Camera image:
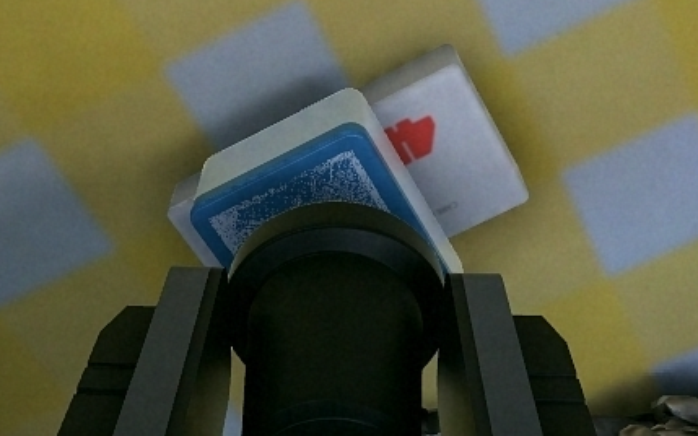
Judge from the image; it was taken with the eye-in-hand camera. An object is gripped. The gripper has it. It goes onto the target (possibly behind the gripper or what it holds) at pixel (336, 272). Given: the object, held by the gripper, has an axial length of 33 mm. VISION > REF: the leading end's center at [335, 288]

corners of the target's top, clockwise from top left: [180, 213], [359, 123], [482, 327], [317, 400]
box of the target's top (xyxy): [180, 123, 482, 400]
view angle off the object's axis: 38°
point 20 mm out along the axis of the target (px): [337, 355]
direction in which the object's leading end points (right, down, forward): [-0.01, -0.45, 0.89]
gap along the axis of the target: 13.3 mm
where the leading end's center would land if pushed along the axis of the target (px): [335, 238]
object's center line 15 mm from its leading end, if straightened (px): [336, 358]
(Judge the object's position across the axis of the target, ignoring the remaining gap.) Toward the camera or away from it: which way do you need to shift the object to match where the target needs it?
Away
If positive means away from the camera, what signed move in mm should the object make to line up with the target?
+6.5 mm
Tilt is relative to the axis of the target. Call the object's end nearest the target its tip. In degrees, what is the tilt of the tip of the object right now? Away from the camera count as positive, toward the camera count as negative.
-2°
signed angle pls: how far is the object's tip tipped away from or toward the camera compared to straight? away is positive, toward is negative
-2°
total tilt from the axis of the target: 2°
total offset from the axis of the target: 6.5 mm
